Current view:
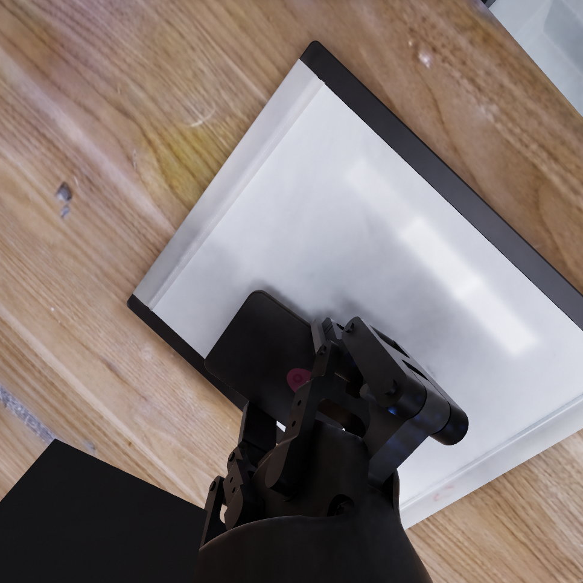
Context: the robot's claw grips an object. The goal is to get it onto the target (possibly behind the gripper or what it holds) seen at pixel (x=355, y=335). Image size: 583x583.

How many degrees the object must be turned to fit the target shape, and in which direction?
7° clockwise
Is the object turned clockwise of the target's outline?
No.
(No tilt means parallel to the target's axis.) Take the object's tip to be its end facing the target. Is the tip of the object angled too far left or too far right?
Too far left
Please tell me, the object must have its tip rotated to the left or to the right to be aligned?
To the right.
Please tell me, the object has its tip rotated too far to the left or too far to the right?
Too far to the left.
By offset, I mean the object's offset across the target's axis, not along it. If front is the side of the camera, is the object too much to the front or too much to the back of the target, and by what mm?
Too much to the back, 21 mm.
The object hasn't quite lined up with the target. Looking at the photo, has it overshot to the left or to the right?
It has overshot to the left.
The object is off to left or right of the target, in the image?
Left
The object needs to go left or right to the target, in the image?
Right
